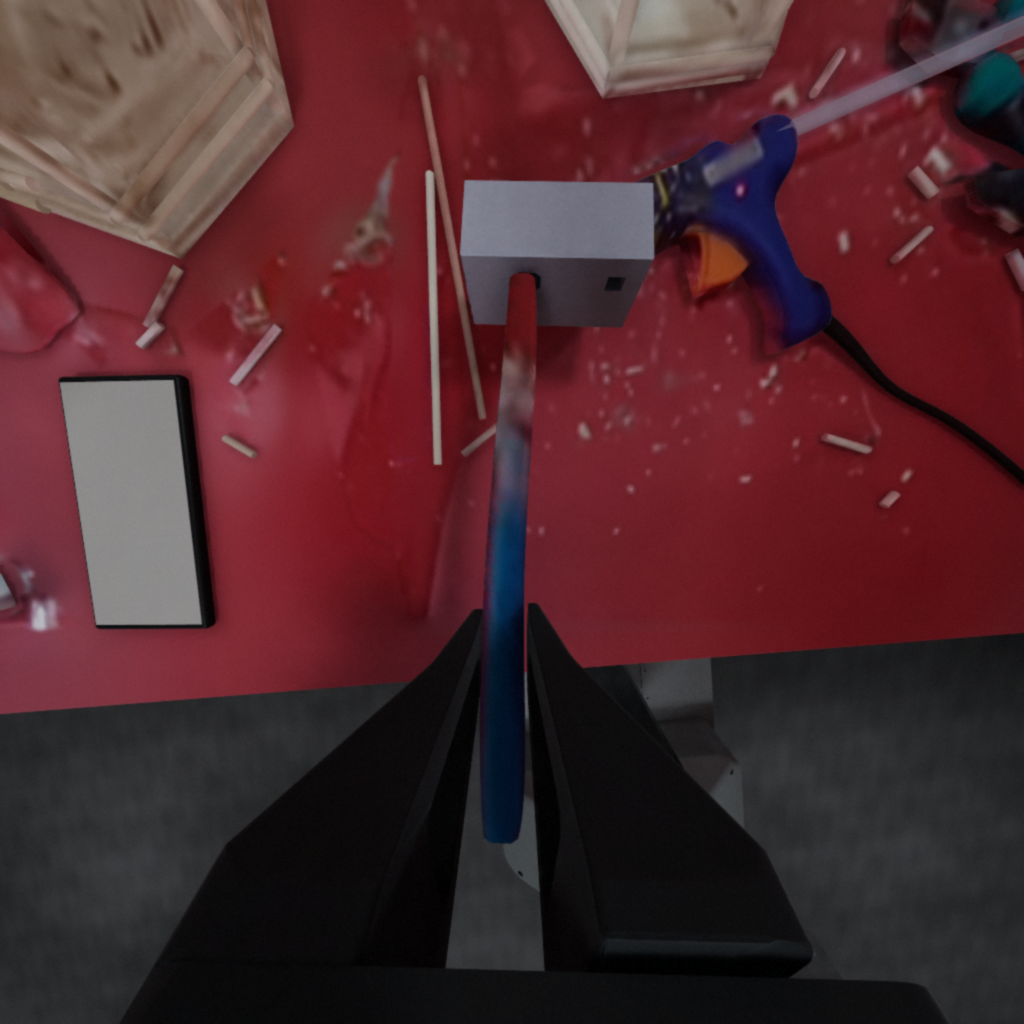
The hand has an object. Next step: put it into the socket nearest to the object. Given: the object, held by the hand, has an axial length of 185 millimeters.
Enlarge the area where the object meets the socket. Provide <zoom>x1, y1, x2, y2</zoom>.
<zoom>440, 200, 620, 380</zoom>
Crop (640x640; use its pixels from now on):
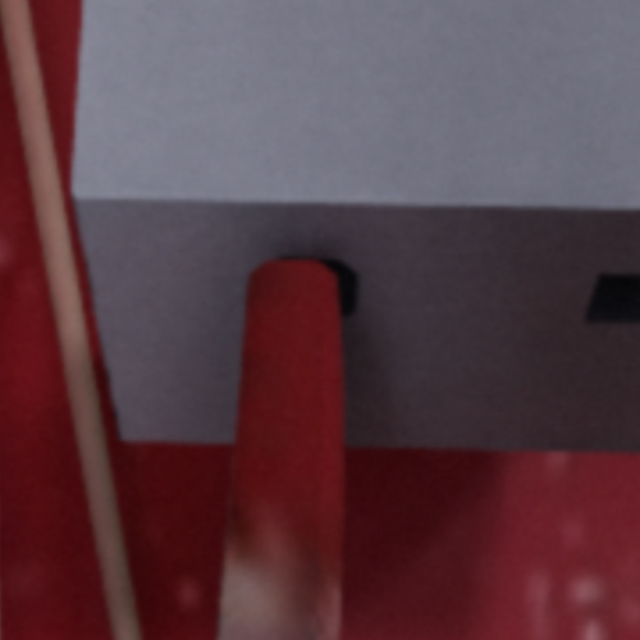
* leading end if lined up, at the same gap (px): (306, 339)

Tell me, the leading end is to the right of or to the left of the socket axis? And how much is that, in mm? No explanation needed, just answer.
1.7 mm left

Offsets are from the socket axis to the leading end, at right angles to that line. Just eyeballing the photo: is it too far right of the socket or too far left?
It's too far left.
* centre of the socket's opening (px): (308, 292)
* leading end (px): (292, 290)
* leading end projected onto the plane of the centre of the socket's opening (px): (294, 241)

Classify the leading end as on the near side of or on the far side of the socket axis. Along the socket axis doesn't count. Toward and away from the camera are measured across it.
near side

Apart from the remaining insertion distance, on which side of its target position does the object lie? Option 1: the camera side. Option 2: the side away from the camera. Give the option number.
1
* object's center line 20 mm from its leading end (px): (285, 466)
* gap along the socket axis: 5.7 mm
